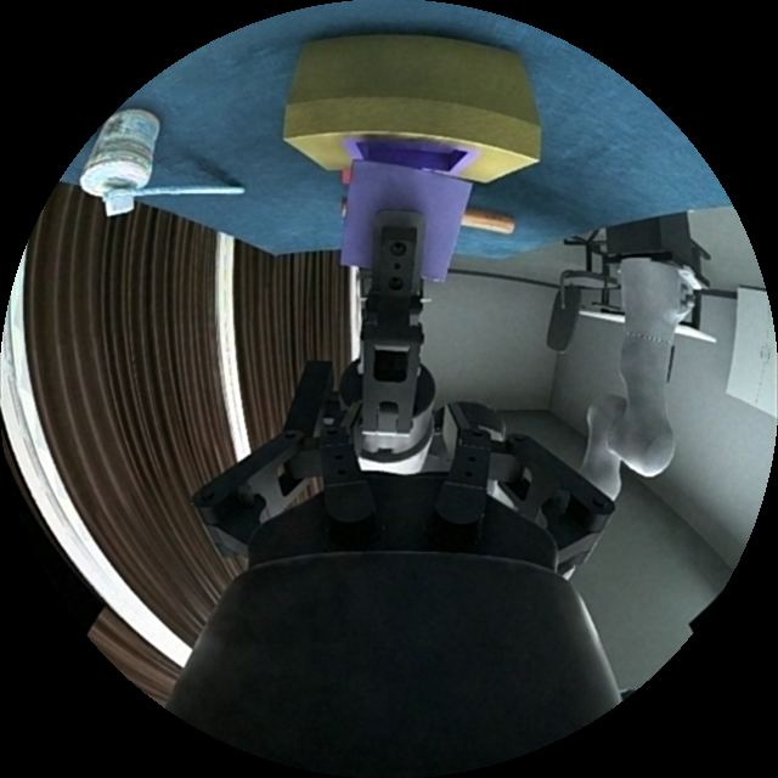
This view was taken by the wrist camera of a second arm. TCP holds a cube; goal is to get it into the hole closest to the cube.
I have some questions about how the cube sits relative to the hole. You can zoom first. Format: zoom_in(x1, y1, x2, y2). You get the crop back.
zoom_in(330, 30, 570, 270)
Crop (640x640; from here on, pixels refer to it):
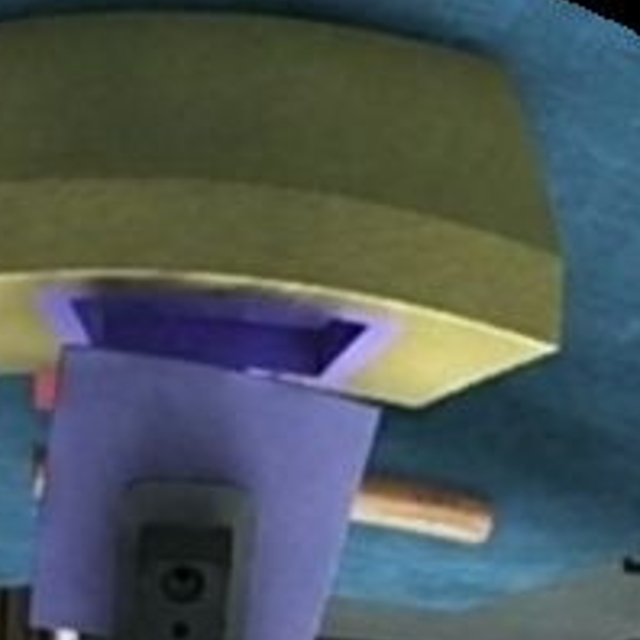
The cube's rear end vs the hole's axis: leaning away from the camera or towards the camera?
away
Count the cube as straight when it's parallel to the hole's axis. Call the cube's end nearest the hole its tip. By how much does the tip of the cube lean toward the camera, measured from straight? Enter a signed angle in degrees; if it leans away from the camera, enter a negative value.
12°
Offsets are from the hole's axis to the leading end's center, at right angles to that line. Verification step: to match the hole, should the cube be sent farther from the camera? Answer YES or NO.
YES
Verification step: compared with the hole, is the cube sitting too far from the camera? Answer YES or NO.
NO
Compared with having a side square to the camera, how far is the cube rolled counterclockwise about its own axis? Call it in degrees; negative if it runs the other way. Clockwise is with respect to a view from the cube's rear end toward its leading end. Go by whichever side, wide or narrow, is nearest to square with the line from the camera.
-2
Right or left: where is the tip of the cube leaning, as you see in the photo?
right
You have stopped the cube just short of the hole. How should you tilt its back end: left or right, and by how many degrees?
Right, 7°
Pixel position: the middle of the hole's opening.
(214, 339)
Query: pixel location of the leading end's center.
(217, 369)
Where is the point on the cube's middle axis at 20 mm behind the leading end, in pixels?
(197, 465)
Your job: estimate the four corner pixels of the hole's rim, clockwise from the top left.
(68, 299), (370, 325), (318, 378), (100, 361)
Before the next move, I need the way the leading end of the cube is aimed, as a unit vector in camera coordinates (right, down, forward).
[0.17, -0.68, -0.71]
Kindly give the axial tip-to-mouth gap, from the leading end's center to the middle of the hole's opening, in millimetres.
10.0 mm
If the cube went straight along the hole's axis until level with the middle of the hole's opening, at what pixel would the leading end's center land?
(221, 322)
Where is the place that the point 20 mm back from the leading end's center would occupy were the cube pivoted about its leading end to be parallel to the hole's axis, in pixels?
(210, 467)
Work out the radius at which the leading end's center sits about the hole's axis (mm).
13.6 mm
